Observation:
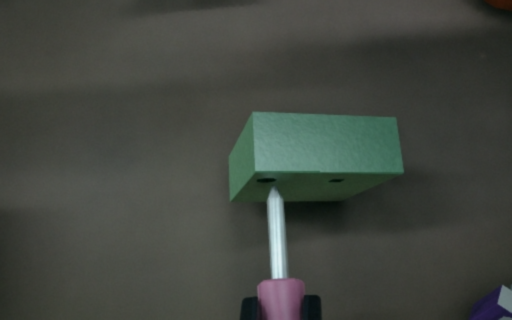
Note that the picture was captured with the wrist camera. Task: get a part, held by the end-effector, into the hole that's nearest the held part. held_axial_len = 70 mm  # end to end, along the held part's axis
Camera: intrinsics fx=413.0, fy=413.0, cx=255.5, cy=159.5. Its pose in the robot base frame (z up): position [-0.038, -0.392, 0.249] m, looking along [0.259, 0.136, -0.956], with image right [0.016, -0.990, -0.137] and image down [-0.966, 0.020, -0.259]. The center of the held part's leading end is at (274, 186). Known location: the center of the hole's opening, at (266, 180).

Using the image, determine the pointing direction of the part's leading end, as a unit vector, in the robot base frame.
[0.98, 0.08, -0.17]
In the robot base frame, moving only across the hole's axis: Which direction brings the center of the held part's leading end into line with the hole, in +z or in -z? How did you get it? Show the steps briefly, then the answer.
Move right ≈ -3.4 mm, along [0.06, -0.99, -0.09]
Move away from the camera ≈ -5.5 mm, along [-0.01, 0.09, -1.00]
z: -3.4 × -0.09 + -5.5 × -1.0 = 5.8 mm
Final answer: +z
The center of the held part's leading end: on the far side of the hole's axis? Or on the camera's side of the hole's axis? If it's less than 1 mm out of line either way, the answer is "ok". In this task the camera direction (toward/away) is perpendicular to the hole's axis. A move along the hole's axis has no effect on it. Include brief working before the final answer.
Leading end at (274, 186), hole at (266, 180)
Gap along the axis ≈ 1.6 mm
Pushed straight in, it lands at (273, 182)
Its miss has a component of 2.6 px away from the camera
Scale that way ≈ 0.48 px/mm
Offset = 2.6 / 0.48 = 5.4 mm
Final answer: Far side
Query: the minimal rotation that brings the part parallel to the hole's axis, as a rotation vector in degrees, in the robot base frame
[1, -9, -1]
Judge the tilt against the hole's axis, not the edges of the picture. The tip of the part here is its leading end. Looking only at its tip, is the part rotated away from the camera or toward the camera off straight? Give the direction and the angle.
Away from the camera, 10°
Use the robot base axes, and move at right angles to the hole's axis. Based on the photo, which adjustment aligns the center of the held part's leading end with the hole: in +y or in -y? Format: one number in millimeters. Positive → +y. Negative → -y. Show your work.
Move right ≈ -3.4 mm, along [0.06, -0.99, -0.09]
Move away from the camera ≈ -5.5 mm, along [-0.01, 0.09, -1.00]
y: -3.4 × -0.99 + -5.5 × 0.09 = 2.9 mm
Final answer: 2.9
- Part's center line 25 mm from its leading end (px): (277, 240)
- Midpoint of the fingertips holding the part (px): (283, 316)
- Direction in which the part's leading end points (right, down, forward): [-0.04, -0.90, 0.42]
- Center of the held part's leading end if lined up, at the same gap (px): (266, 183)
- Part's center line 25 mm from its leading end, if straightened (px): (277, 241)
